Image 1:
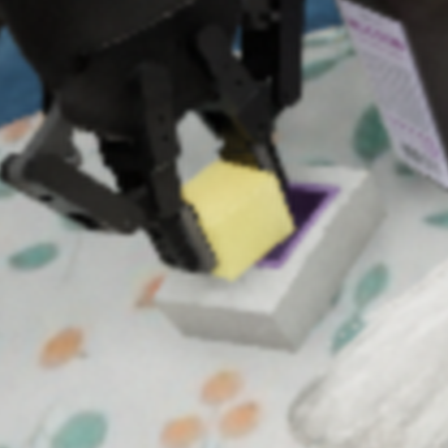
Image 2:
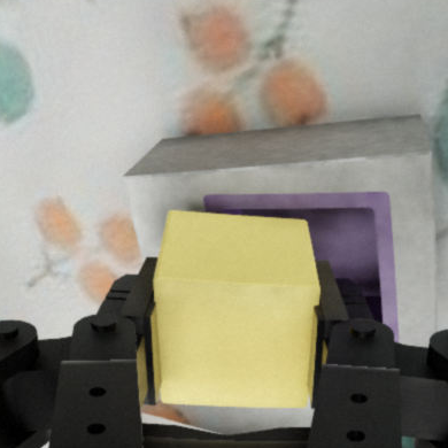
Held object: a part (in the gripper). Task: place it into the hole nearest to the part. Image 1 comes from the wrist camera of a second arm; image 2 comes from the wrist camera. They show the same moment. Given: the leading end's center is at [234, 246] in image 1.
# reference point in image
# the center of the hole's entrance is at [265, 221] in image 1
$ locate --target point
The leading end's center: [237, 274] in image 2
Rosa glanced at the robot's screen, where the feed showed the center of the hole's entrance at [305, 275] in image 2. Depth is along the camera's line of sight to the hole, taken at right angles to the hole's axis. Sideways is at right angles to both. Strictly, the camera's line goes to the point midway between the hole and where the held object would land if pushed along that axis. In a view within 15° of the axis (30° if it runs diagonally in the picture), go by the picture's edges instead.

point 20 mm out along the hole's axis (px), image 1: [249, 195]
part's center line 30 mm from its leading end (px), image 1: [216, 198]
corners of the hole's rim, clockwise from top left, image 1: [250, 185], [329, 192], [281, 261], [202, 253]
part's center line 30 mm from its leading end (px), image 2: [235, 340]
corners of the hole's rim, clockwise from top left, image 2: [220, 210], [373, 199], [383, 333], [245, 338]
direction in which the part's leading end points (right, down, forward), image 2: [-0.01, -0.29, 0.96]
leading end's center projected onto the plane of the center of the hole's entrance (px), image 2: [240, 266]
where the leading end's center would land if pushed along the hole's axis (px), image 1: [237, 251]
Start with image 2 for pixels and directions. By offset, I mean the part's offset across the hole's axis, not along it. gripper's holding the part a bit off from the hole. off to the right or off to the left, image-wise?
to the left
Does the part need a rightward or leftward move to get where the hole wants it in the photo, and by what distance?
Rightward, 17.6 mm
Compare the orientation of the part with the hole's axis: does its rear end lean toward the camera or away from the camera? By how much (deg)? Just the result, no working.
toward, 3°
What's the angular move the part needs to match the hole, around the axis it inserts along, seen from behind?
10 degrees counterclockwise
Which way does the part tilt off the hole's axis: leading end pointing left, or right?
left
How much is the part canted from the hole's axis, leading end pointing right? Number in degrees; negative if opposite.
-10
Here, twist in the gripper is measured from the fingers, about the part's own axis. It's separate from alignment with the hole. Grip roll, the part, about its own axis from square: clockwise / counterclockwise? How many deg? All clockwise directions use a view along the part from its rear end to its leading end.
0°
